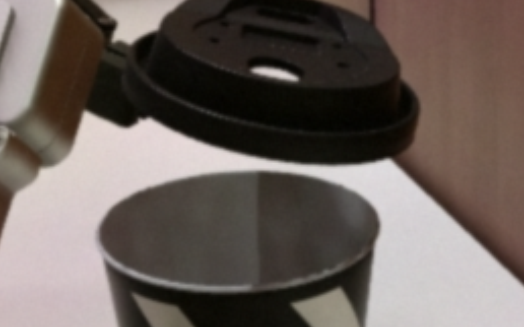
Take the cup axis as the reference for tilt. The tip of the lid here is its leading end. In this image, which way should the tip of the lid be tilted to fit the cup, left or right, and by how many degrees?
Right, 13 degrees
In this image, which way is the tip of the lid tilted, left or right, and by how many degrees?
Left, 13 degrees
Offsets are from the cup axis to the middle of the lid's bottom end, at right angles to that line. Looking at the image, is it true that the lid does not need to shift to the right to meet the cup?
Yes
